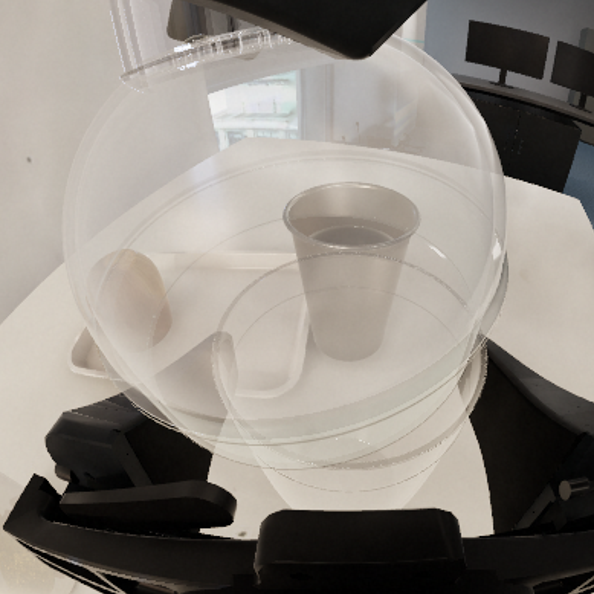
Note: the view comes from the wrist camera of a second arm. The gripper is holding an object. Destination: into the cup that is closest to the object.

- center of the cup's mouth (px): [350, 333]
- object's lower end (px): [301, 301]
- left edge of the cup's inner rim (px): [218, 337]
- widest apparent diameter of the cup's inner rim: 265 px
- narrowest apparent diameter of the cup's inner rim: 208 px
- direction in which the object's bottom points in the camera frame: [0.07, 0.68, 0.73]
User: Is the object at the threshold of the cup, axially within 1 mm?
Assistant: no
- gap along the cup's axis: 23 mm
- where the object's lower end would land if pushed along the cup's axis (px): [308, 360]
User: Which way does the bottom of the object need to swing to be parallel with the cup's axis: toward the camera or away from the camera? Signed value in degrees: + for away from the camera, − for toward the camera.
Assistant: -1
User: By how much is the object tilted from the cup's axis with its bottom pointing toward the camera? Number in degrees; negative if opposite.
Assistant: -1
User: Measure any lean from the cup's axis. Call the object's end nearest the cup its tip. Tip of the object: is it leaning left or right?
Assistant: Right.
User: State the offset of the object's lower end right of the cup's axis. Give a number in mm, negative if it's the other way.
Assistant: -13
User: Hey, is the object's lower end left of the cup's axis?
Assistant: yes
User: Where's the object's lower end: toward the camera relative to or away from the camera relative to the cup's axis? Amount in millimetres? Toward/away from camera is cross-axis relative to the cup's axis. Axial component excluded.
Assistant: 9 mm toward
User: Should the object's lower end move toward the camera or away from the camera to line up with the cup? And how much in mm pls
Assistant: 9 mm away
